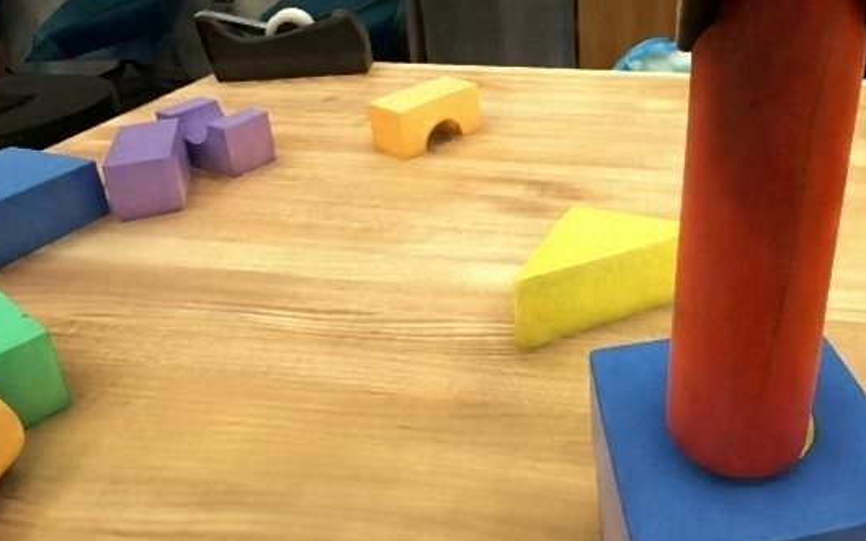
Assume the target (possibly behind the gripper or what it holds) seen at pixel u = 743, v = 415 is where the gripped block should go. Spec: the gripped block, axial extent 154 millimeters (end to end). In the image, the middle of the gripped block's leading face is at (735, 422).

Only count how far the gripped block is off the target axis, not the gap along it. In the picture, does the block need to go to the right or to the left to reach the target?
It needs to go to the right.
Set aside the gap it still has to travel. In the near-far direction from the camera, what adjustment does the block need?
Move it farther from the camera.
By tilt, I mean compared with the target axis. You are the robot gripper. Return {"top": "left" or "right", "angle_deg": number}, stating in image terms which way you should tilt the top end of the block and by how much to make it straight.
{"top": "left", "angle_deg": 3}
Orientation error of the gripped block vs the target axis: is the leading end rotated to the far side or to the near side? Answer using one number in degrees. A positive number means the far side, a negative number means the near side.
1
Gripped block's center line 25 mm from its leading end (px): (744, 347)
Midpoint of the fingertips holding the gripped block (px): (770, 16)
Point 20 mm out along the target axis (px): (746, 356)
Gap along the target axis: 3 mm
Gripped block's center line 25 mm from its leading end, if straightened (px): (738, 345)
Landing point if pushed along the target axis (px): (735, 430)
